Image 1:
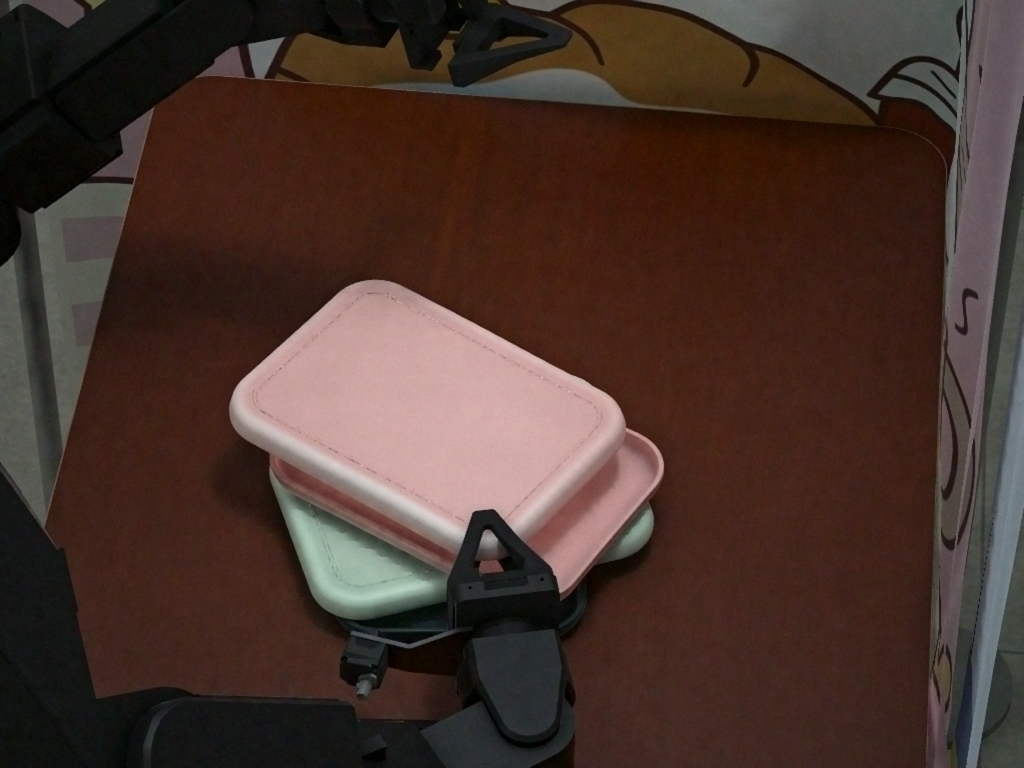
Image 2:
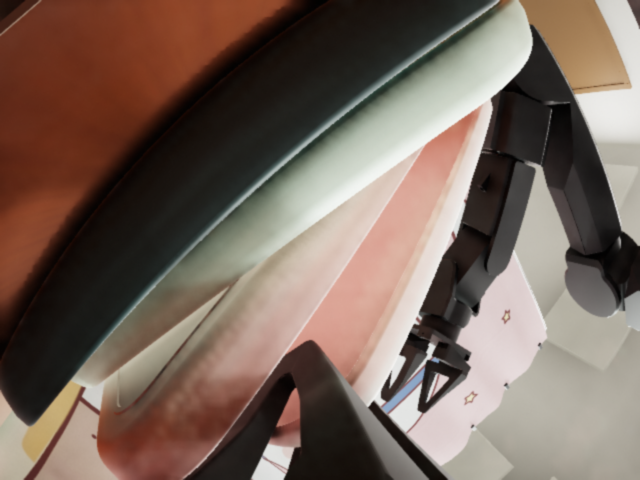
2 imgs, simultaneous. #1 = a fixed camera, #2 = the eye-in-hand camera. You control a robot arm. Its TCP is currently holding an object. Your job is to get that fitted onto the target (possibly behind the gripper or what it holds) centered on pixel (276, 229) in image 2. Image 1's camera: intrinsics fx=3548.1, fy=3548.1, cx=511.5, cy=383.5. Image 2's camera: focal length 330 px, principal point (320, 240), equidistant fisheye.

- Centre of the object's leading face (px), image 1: (427, 421)
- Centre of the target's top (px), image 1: (466, 459)
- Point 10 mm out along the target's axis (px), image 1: (466, 449)
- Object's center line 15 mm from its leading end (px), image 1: (426, 405)
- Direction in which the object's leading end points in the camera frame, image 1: [0.00, 0.69, 0.72]
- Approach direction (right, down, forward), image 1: [-0.01, 0.69, 0.72]
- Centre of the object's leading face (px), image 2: (330, 215)
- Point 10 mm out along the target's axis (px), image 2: (288, 243)
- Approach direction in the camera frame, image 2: [-0.63, -0.71, -0.31]
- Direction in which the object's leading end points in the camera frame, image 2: [-0.64, -0.70, -0.31]
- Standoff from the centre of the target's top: 18.4 mm
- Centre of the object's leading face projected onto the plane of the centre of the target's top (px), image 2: (309, 191)
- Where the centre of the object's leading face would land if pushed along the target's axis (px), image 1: (427, 440)
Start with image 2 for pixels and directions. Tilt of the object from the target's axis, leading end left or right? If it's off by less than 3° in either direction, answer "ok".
ok
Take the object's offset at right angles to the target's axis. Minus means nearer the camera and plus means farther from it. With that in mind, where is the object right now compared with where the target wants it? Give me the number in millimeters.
+15.8 mm
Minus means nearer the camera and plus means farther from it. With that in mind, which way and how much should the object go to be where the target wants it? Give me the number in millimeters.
-15.8 mm
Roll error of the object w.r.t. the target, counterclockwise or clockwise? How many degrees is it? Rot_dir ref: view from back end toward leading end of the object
Clockwise, 3°
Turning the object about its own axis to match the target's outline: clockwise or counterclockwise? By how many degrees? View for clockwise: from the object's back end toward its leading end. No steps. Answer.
Counterclockwise, 3°
